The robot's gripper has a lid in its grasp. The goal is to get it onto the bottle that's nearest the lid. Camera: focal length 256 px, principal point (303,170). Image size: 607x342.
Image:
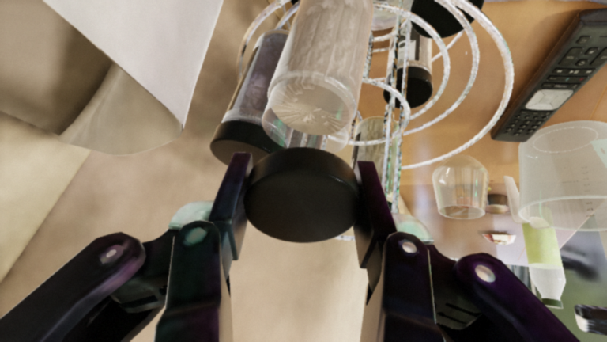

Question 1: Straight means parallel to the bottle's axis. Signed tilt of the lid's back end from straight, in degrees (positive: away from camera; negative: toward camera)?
-22°

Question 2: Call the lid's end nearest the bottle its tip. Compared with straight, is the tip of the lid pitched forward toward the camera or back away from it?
The tip is pitched back away from the camera.

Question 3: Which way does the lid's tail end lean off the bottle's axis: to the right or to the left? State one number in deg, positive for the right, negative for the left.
8

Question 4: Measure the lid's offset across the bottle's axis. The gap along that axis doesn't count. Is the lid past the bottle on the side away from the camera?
Yes

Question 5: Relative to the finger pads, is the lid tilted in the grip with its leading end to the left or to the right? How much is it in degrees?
0°

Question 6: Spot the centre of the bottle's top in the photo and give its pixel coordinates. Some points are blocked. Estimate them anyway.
(309,112)

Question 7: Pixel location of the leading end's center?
(302,189)

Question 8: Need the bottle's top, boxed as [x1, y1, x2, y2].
[271, 82, 348, 135]

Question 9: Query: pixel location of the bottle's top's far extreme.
(305,133)

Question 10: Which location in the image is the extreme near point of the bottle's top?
(315,84)

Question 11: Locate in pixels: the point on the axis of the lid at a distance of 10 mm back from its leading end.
(301,208)

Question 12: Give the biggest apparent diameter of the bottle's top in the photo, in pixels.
80

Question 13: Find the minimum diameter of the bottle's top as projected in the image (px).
50

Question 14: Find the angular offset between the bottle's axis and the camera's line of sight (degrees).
52

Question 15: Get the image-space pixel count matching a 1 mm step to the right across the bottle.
2.1

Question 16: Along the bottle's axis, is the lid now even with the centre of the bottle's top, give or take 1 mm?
No

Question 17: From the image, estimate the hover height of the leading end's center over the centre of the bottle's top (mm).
37

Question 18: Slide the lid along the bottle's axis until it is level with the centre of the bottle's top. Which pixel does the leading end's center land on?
(319,117)
